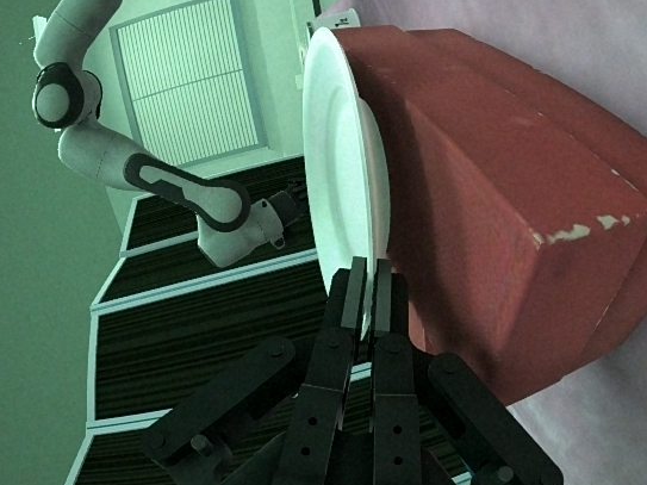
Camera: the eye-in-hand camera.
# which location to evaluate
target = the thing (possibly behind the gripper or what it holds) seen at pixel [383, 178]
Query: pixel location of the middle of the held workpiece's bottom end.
(361, 182)
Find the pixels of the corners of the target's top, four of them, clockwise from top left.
(325, 30), (545, 235), (468, 423), (340, 165)
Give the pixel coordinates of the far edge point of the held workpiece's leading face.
(344, 186)
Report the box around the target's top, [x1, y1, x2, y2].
[325, 30, 545, 423]
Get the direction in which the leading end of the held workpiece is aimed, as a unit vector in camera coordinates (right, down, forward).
[0.96, -0.14, 0.23]
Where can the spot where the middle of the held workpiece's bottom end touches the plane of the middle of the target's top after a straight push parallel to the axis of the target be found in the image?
(377, 179)
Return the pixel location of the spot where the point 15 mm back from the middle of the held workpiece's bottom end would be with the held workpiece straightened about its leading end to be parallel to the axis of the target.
(336, 188)
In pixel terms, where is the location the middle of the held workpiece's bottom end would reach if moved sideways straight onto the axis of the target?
(367, 182)
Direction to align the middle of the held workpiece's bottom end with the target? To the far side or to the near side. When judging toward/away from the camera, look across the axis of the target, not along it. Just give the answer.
Near side
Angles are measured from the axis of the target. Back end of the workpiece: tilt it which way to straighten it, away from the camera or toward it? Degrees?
Away from the camera, 3°
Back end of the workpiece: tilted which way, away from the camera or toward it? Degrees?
Toward the camera, 3°
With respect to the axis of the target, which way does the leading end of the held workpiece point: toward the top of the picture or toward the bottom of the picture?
Down
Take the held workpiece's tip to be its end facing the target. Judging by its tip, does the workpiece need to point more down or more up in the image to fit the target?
up
